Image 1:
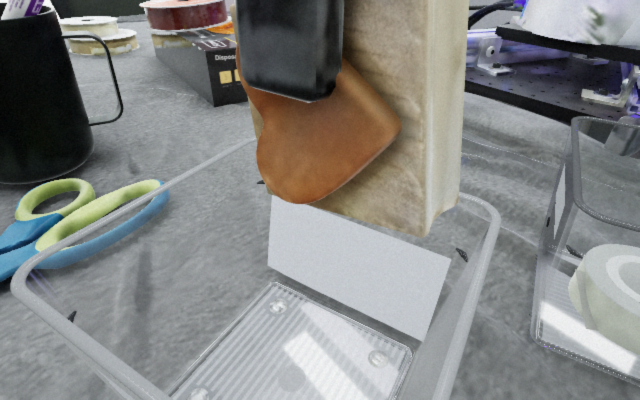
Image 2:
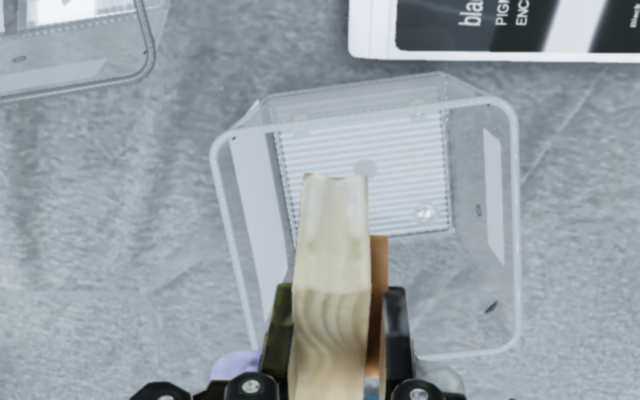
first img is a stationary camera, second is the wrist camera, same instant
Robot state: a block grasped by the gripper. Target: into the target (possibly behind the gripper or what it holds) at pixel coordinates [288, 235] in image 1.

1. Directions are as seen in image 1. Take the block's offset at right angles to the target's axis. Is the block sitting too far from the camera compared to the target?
Yes

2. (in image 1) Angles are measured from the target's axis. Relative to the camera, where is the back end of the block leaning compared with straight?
Away from the camera

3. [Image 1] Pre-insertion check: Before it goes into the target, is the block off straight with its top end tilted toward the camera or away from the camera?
Its top end is tilted 9° away from the camera.

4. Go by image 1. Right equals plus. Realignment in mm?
-17.7 mm

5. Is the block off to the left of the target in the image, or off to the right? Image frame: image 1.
It's off to the right.

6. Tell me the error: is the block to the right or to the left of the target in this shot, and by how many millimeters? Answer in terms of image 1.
To the right, 17.7 millimeters

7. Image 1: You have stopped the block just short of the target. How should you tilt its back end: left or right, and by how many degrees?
Right, 9°
